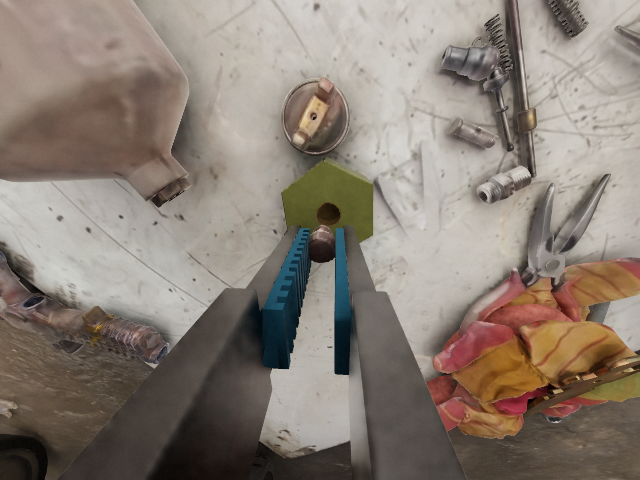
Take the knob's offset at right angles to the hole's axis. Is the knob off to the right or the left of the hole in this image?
The left
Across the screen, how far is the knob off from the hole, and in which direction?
1.6 mm to the left
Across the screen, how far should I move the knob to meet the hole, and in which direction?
1.6 mm to the right
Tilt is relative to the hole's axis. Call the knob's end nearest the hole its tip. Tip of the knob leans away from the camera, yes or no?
No
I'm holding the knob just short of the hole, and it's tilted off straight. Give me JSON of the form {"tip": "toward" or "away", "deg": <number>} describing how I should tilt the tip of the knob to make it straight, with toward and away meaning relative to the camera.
{"tip": "away", "deg": 9}
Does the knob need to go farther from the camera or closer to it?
Farther from the camera, by 1.6 mm.
